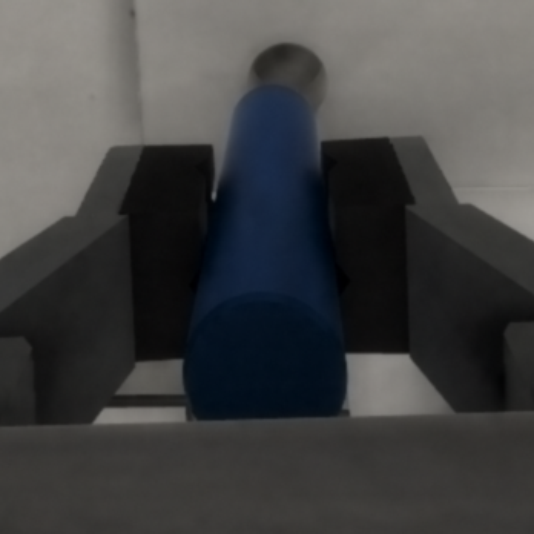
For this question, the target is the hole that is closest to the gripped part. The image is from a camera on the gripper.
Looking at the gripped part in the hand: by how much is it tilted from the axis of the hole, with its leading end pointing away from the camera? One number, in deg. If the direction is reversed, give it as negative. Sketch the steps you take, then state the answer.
Leading end at (273, 126)
30 mm back along its center line: (270, 235)
If it were straight, that would be at (270, 246)
The difference has a component of 10.2 px toward the camera
At about 7.41 px/mm, that's 10.2 / 7.41 = 1.4 mm
Its tail end leans asin(1.4 / 30) = 3° that way, so its leading end points away from the camera
Answer: 3

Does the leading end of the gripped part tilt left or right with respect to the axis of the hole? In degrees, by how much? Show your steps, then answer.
Leading end at (273, 126)
30 mm back along its center line: (270, 235)
If it were straight, that would be at (270, 246)
The difference has a component of 0.4 px left
At about 7.58 px/mm, that's 0.4 / 7.58 = 0.1 mm
Its tail end leans asin(0.1 / 30) = 0° that way
Answer: 0°

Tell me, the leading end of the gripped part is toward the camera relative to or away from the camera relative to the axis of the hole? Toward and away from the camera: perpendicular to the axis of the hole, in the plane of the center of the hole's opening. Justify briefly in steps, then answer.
Leading end at (273, 126), hole at (287, 82)
Gap along the axis ≈ 14.8 mm
Pushed straight in, it lands at (274, 90)
Its miss has a component of 7.7 px away from the camera
Scale that way ≈ 4.65 px/mm
Offset = 7.7 / 4.65 = 1.7 mm
Answer: away

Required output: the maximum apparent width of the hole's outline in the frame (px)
80

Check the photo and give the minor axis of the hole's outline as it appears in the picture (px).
77

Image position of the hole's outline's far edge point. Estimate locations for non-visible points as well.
(287, 121)

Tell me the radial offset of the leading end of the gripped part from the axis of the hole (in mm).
3.3
